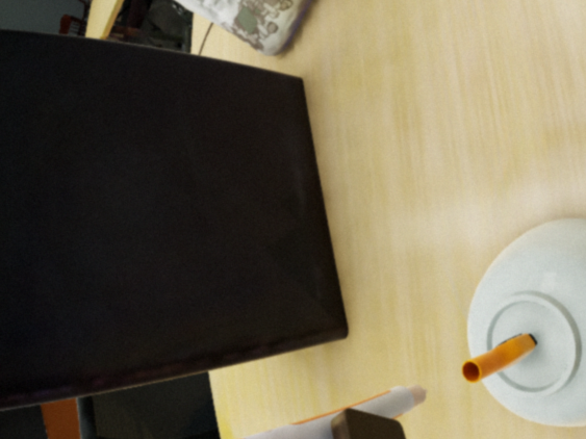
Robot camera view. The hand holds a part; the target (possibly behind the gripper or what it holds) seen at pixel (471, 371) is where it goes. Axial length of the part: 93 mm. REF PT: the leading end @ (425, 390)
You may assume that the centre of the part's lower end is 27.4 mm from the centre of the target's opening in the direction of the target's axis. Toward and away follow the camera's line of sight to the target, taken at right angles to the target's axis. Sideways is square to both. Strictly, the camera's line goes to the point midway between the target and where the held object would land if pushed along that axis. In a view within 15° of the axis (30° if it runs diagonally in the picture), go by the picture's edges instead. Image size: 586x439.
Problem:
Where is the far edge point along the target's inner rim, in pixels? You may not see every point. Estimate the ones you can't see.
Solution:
(463, 375)
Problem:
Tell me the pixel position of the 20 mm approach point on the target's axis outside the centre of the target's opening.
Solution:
(442, 384)
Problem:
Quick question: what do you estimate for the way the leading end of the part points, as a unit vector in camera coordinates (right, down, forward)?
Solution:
[0.53, 0.06, 0.85]
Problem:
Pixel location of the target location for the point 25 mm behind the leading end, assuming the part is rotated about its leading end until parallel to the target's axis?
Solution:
(379, 409)
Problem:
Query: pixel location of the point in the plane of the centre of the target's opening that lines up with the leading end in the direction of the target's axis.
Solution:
(467, 372)
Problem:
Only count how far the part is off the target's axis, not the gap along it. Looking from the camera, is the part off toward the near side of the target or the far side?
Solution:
Far side
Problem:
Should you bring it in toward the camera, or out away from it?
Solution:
In toward the camera
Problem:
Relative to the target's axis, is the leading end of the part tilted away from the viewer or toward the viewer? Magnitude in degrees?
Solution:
14 degrees away
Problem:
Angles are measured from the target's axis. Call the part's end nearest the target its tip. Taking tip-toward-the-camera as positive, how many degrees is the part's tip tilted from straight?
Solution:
-14 degrees
